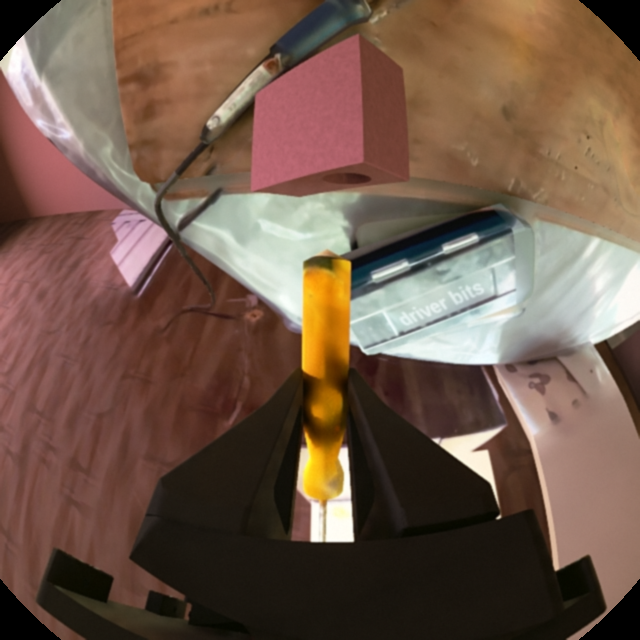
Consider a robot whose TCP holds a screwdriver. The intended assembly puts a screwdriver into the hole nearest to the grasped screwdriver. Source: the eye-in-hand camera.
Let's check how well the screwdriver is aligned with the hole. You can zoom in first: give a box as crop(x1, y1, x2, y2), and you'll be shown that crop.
crop(180, 140, 460, 420)
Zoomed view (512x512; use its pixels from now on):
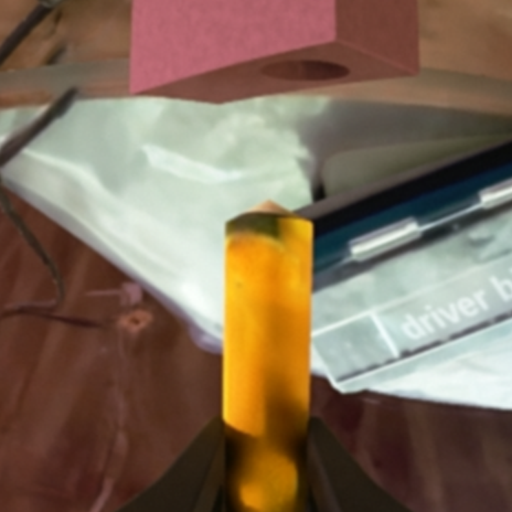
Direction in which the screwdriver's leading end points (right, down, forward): [0.01, -1.00, -0.07]
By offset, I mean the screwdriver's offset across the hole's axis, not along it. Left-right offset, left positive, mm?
7.3 mm
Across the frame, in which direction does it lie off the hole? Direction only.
left
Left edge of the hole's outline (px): (259, 70)
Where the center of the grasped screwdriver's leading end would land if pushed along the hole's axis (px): (269, 70)
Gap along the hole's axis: 27.6 mm
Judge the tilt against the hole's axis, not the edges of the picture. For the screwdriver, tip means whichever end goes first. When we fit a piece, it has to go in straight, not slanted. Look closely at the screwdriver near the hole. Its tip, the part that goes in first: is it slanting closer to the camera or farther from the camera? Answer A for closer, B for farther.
B
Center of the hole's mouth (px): (304, 71)
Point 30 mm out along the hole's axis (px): (303, 211)
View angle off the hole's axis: 76°
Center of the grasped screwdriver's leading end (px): (268, 199)
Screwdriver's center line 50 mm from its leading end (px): (265, 436)
